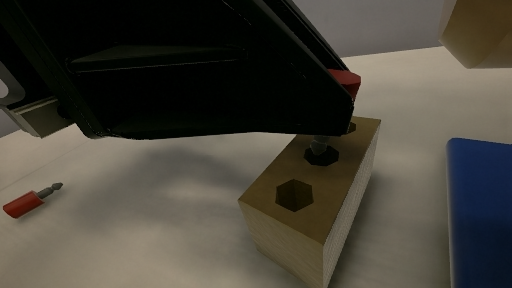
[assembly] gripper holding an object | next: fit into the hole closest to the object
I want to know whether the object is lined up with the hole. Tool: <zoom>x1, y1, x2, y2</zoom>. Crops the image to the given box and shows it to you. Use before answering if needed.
<zoom>270, 70, 400, 200</zoom>
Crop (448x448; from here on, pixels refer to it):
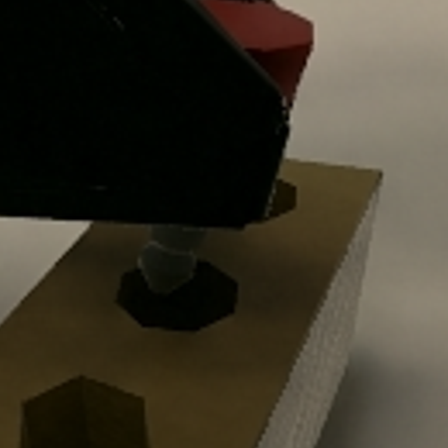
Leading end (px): (159, 288)
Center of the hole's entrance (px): (175, 292)
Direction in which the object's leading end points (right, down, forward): [-0.02, 0.77, 0.64]
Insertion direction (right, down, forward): [0.20, 0.81, 0.56]
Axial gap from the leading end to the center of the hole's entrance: 0.8 mm
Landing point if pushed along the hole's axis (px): (159, 294)
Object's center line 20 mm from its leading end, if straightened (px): (154, 132)
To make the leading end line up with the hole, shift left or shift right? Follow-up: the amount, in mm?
1.8 mm right
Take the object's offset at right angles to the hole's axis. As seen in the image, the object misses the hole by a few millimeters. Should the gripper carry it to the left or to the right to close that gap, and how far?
To the right, 1.8 mm
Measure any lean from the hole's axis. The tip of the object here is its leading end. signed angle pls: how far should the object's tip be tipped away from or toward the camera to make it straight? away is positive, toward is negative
-2.0°
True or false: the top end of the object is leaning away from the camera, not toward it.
False
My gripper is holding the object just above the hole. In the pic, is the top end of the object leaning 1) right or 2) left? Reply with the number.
1
